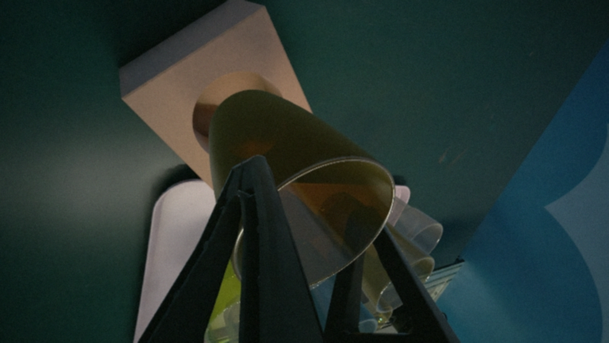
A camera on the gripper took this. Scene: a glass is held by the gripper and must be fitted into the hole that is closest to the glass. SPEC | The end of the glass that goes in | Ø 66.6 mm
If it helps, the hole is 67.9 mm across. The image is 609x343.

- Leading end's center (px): (249, 127)
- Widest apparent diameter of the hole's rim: 96 px
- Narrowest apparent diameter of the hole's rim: 87 px
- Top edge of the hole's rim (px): (236, 71)
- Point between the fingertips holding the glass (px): (316, 193)
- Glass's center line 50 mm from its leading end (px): (278, 169)
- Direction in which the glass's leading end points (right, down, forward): [-0.44, -0.56, 0.70]
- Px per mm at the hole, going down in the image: 1.3
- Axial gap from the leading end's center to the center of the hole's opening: 18.2 mm
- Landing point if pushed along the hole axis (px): (240, 116)
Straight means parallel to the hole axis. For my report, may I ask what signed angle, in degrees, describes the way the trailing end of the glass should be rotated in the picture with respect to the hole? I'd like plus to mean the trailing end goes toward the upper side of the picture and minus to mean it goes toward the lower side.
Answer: +3°
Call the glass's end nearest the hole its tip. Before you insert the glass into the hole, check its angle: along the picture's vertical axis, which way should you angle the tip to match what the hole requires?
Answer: Down
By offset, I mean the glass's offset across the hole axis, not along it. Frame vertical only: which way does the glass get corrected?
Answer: Toward the bottom
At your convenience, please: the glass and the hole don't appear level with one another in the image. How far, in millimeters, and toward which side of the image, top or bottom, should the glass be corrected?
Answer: Toward the bottom, 3.1 mm
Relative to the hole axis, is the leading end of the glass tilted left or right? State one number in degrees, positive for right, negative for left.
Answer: 3
